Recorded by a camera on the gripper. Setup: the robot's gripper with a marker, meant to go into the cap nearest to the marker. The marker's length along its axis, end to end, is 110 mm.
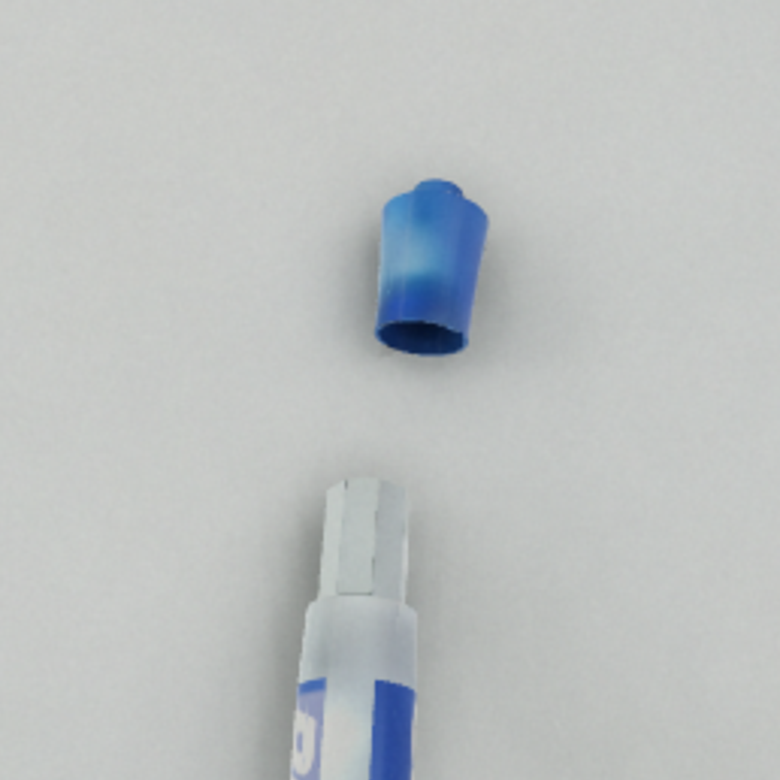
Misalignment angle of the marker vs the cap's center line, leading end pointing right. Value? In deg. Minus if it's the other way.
-3

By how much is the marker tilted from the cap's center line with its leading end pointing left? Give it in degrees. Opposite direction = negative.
3
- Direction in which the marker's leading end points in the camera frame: [0.05, -0.92, 0.38]
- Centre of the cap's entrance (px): (421, 338)

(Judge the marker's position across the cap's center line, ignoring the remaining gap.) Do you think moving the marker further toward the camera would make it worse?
Yes
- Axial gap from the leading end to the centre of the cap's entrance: 28 mm
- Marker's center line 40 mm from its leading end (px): (352, 756)
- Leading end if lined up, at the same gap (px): (401, 504)

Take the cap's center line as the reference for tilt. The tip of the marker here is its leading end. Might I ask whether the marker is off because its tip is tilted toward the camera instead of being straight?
No
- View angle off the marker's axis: 64°
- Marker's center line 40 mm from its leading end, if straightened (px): (336, 757)
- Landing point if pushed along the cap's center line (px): (391, 326)
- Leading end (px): (369, 496)
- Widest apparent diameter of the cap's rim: 86 px
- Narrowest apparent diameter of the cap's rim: 32 px
